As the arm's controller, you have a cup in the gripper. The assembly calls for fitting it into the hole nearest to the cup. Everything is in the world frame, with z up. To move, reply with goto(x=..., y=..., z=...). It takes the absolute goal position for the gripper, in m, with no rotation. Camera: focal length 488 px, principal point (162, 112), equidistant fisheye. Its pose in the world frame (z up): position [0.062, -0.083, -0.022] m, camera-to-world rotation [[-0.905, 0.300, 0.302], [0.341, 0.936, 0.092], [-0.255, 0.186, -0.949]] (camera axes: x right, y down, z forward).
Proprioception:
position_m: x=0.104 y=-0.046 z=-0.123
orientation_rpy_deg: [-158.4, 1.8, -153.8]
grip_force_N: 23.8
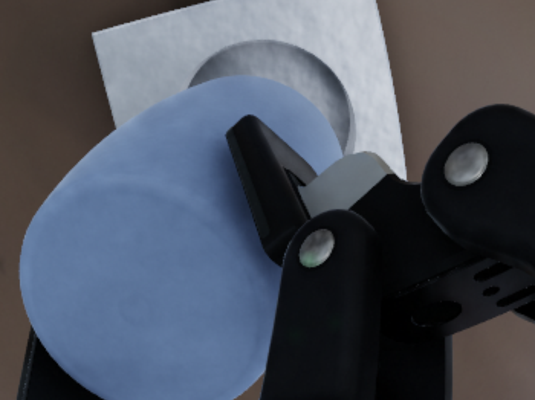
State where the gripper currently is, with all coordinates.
x=0.104 y=-0.046 z=-0.123

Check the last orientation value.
[-158.4, 1.8, -153.8]

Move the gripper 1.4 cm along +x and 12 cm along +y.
goto(x=0.118, y=0.074, z=-0.123)
